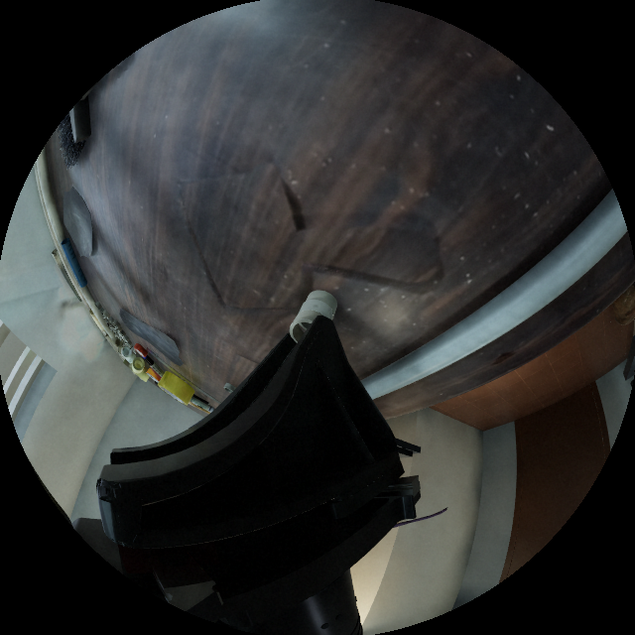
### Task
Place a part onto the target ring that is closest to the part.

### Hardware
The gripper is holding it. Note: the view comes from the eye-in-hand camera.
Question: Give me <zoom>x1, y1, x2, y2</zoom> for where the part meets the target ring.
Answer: <zoom>260, 280, 360, 380</zoom>
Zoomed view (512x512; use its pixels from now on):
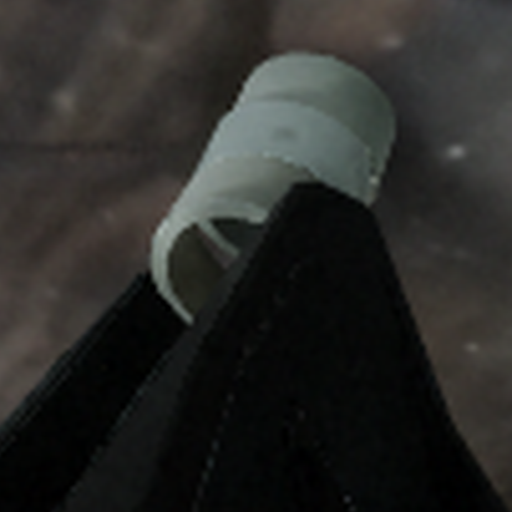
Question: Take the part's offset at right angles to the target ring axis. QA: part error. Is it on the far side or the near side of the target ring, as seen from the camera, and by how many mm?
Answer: Near side, 2 mm
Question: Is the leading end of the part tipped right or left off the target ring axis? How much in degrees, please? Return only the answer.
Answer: 4° right
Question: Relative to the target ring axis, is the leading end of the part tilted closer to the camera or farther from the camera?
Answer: farther
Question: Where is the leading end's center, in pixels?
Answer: (266, 230)
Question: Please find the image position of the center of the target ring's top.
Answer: (269, 217)
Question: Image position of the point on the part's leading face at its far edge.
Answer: (239, 292)
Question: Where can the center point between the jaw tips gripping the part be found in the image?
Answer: (202, 225)
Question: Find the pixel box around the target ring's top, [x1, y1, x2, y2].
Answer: [187, 153, 354, 275]
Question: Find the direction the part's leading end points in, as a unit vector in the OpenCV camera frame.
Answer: [0.27, -0.52, 0.81]
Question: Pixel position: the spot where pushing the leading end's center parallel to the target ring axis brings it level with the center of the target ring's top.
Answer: (275, 207)
